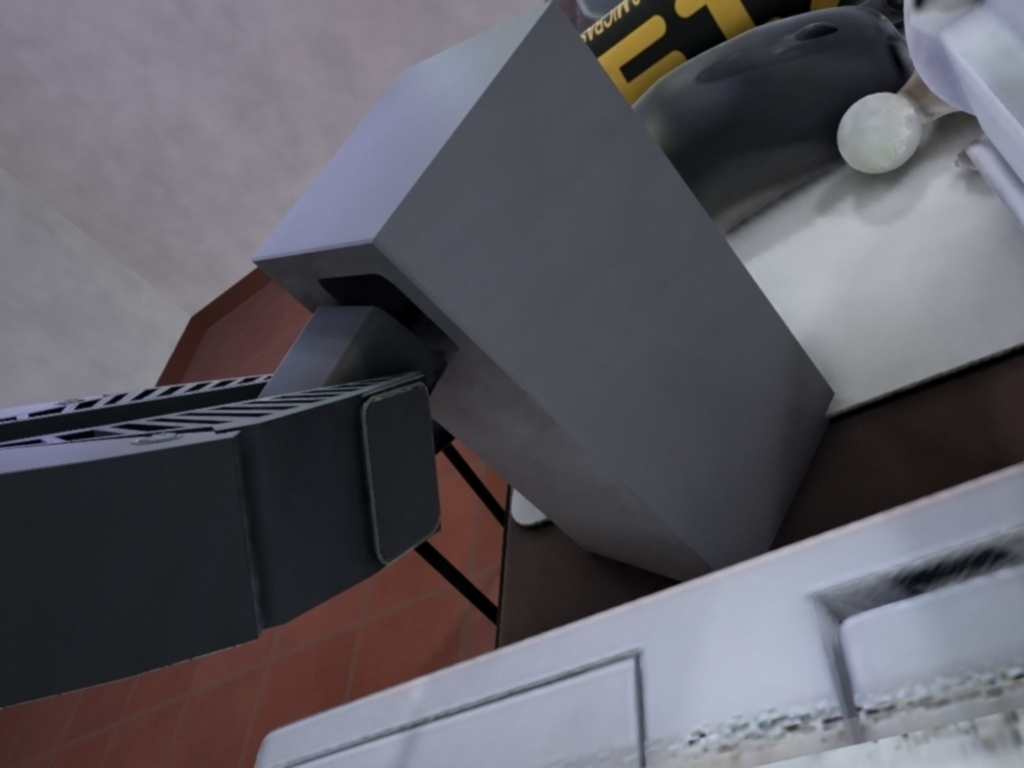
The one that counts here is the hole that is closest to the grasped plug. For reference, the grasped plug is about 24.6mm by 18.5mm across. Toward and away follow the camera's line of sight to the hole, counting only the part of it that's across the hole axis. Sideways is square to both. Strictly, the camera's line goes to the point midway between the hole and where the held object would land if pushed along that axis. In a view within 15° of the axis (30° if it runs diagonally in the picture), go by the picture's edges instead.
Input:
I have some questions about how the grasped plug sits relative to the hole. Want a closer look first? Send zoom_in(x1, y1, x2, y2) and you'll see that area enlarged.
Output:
zoom_in(250, 170, 530, 450)
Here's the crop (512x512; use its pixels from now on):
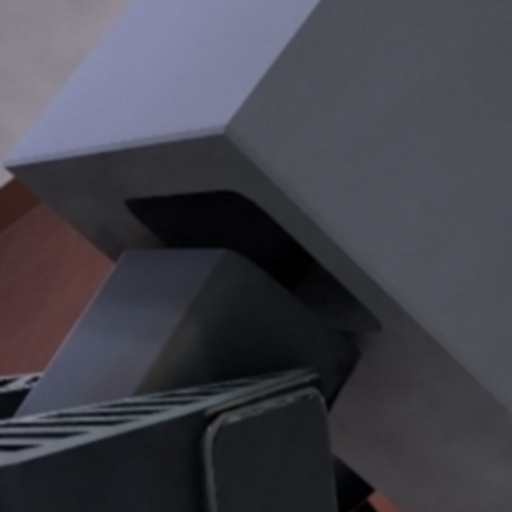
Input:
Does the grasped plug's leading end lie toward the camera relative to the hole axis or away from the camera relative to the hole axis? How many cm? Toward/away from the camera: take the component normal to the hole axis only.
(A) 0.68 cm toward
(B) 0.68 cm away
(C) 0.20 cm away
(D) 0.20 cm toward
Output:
B
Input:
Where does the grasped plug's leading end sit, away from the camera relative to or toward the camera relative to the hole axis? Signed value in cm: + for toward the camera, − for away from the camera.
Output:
-0.68
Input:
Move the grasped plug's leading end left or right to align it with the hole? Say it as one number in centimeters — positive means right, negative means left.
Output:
-0.15
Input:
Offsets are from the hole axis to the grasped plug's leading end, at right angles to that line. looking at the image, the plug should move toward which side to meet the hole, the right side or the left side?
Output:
the left side
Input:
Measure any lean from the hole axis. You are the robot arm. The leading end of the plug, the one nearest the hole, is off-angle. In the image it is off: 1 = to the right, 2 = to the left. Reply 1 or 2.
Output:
2
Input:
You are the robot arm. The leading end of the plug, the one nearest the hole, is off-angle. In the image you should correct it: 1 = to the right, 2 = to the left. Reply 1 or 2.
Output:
1
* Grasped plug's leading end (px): [240, 303]
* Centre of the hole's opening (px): [249, 264]
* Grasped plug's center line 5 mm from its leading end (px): [215, 344]
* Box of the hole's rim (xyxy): [115, 188, 393, 333]
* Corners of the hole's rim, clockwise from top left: [115, 199], [241, 188], [393, 333], [255, 325]
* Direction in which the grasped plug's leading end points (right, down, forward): [0.46, -0.84, 0.29]
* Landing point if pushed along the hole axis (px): [249, 290]
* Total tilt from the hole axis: 4°
